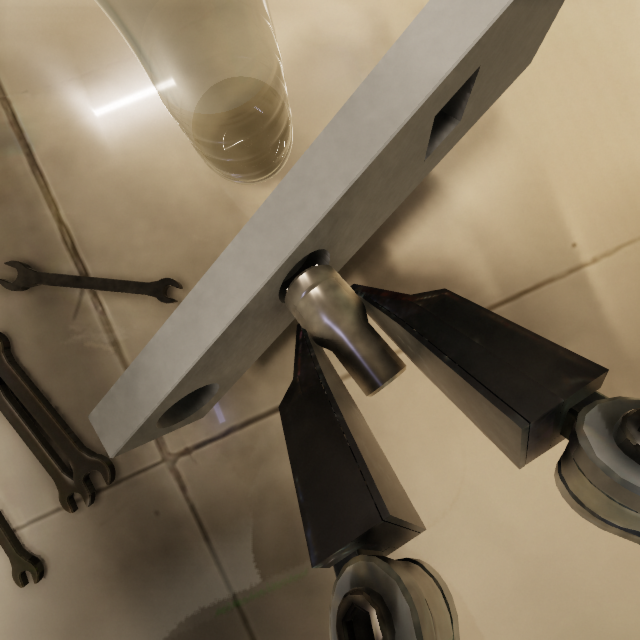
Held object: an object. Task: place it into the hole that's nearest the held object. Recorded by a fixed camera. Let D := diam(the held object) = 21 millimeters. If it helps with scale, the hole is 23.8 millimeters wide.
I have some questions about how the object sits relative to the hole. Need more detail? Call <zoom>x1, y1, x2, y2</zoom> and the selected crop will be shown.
<zoom>230, 210, 450, 430</zoom>
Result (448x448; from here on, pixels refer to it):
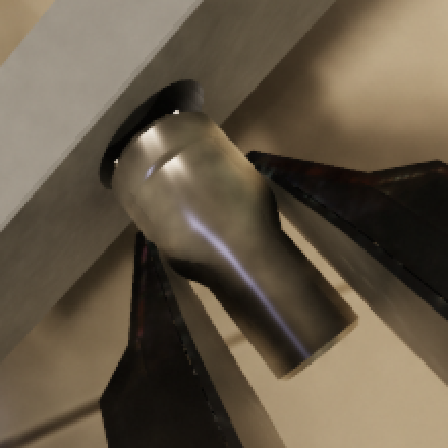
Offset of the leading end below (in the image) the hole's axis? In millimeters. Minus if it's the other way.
1
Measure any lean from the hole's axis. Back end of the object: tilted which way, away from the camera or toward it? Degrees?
Toward the camera, 7°
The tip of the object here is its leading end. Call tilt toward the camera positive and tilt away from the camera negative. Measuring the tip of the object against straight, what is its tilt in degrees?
-7°
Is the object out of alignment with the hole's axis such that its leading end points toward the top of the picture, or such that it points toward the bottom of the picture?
Up
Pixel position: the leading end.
[157, 151]
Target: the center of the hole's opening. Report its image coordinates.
[153, 138]
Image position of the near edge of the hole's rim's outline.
[130, 114]
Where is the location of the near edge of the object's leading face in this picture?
[134, 128]
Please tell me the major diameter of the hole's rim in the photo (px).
141 px
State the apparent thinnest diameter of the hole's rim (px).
58 px
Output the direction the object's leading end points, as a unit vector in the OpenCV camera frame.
[-0.58, -0.74, 0.34]
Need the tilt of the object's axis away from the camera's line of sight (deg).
61°
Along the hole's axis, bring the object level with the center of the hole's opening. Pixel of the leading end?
[151, 145]
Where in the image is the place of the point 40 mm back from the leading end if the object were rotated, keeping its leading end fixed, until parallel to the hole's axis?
[332, 321]
